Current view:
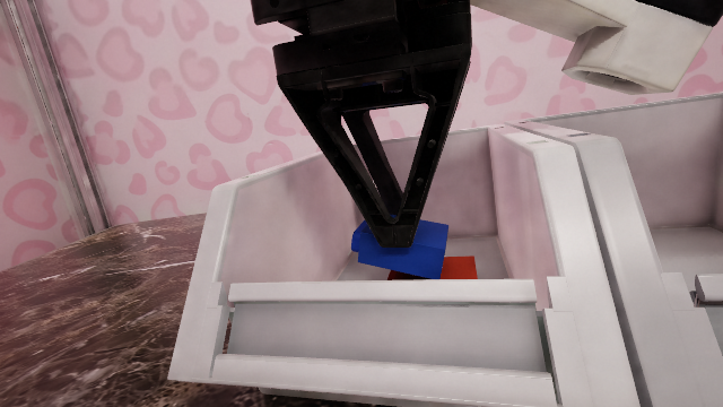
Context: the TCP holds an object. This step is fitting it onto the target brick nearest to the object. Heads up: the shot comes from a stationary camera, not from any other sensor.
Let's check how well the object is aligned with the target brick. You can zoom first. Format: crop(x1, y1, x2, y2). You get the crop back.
crop(260, 170, 490, 400)
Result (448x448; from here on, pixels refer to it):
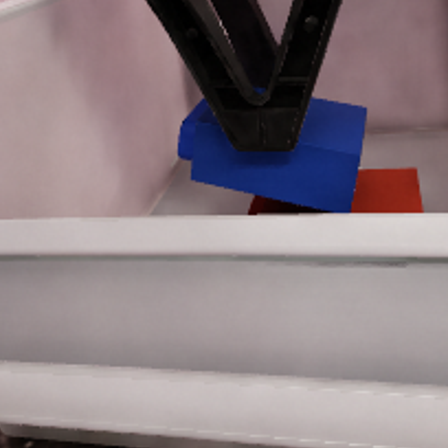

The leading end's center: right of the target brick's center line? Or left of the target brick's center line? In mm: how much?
Left, 14.7 mm

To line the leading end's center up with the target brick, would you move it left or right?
Right

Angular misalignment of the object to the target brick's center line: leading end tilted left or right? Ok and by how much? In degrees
Left, 14.3°

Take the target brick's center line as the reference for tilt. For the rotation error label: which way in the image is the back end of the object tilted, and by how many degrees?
Right, 14.3°

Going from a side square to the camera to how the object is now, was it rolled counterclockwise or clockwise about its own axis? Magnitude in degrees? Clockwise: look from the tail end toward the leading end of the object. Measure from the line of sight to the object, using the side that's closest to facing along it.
Clockwise, 6.1°

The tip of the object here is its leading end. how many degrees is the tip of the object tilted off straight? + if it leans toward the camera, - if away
-2.6°

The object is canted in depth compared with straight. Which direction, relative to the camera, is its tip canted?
Away from the camera

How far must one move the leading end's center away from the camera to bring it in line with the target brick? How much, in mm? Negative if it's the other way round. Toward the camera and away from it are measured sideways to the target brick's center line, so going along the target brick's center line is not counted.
-3.7

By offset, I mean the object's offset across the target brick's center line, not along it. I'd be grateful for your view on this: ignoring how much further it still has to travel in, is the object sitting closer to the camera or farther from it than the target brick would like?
farther

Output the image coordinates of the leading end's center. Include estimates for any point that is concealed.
(278, 170)

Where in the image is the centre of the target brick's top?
(340, 196)

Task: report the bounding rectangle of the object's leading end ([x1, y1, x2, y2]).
[189, 132, 357, 217]

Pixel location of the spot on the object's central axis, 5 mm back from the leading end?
(281, 152)

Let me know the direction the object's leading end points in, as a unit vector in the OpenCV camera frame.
[-0.09, 0.95, 0.31]

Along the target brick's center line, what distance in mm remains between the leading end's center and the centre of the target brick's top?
6.8 mm

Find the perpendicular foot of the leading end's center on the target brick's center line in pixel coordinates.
(337, 170)

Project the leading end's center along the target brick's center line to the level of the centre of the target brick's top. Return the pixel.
(281, 194)
